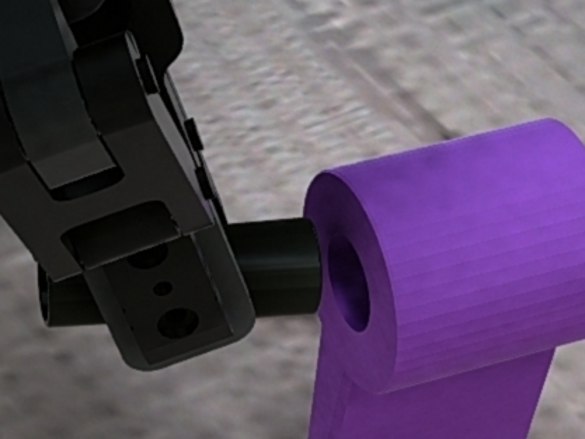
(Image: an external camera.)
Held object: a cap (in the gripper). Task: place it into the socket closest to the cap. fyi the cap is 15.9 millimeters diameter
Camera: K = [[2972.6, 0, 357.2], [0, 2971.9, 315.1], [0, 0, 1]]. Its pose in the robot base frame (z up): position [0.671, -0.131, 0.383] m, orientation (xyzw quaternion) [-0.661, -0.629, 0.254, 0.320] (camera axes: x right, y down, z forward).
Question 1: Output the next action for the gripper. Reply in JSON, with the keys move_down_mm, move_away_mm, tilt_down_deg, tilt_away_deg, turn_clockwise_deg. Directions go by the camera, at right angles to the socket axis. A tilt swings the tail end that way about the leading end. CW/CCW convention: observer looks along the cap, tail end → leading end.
{"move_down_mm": 4.1, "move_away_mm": 0.3, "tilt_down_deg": 9, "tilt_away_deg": -7, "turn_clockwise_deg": 0}

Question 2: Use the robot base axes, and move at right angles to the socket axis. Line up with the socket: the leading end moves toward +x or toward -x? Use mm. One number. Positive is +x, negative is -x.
2.5

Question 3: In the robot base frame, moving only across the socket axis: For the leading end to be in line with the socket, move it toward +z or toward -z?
-z

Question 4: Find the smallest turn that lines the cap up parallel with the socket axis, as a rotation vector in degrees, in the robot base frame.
[2, 1, 12]

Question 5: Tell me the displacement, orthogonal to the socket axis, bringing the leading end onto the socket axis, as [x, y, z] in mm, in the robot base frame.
[2.5, 0.9, -3.2]

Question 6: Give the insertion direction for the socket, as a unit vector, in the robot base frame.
[-0.34, 0.94, 0.00]
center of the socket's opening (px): [348, 282]
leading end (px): [311, 265]
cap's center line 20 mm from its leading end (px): [190, 274]
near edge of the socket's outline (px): [366, 278]
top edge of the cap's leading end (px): [307, 216]
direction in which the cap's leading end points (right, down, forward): [0.97, -0.08, 0.23]

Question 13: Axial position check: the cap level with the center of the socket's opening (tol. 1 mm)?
no
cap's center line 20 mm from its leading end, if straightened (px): [197, 294]
